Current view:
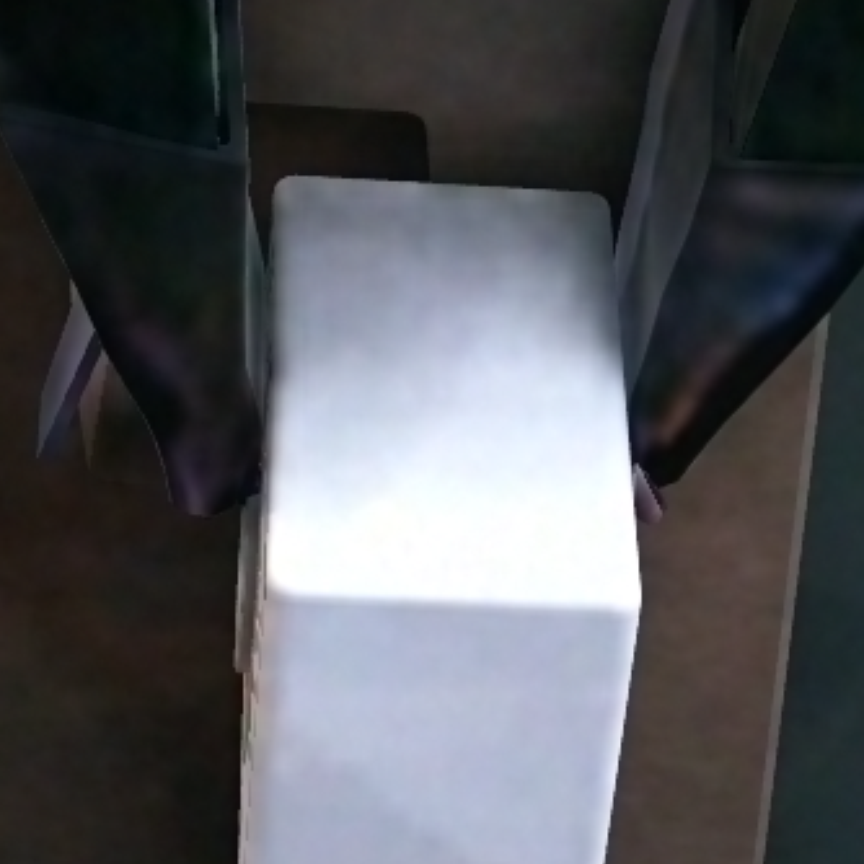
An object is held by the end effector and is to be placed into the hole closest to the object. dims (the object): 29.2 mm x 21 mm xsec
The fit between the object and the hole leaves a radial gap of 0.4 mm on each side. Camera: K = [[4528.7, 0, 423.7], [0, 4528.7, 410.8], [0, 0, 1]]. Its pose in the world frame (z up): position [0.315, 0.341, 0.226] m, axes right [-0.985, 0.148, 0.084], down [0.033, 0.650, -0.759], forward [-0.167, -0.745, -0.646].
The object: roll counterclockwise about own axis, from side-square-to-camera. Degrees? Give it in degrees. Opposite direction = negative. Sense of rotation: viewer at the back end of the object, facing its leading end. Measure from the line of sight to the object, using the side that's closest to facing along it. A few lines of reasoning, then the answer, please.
Across its leading end, its midline runs from [259, 368] to [586, 386]
Square to the camera, that would run from [259, 380] to [586, 373]
So it's rolled about 6° clockwise
So: -6
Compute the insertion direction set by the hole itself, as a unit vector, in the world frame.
[-0.20, -0.98, 0.00]
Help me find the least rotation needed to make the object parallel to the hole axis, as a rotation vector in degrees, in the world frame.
[-2, 1, -4]
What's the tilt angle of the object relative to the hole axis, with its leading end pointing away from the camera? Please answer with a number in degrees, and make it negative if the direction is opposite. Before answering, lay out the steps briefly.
If it were straight, the object would be seen about 40° from end-on
It's seen about 37° from end-on
Its back end leans 40 - 37 = 3° towards the camera, so its leading end points away from the camera
So: 3
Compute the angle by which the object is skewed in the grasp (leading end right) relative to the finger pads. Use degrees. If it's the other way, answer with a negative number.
0
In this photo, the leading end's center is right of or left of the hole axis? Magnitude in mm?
Right, 10.7 mm
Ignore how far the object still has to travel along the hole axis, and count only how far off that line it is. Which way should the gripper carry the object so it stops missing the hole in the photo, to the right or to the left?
It should carry it to the left.
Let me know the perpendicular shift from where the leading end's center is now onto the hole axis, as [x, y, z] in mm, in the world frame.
[10.5, -2.2, 0.1]
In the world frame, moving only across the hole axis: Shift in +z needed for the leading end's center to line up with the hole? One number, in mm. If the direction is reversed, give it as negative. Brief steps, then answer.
Move right ≈ -10.7 mm, along [-0.98, 0.20, -0.01]
Move away from the camera ≈ 0.1 mm, along [0.01, 0.00, -1.00]
z: -10.7 × -0.01 + 0.1 × -1.0 = 0.0 mm
So: 0.0
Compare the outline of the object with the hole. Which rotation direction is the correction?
Counterclockwise
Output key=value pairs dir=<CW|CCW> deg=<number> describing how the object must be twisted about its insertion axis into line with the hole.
dir=CCW deg=2
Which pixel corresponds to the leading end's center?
[423, 377]
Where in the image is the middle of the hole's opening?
[251, 303]
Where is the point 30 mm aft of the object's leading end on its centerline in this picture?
[431, 715]
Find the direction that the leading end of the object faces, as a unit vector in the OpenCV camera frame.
[-0.01, -0.61, 0.79]
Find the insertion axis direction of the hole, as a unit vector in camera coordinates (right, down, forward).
[0.06, -0.64, 0.76]
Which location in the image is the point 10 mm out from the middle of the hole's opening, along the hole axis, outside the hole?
[236, 410]
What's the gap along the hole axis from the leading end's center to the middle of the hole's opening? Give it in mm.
5.2 mm
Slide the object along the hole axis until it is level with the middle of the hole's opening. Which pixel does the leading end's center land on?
[428, 321]
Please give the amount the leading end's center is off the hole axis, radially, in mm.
10.7 mm
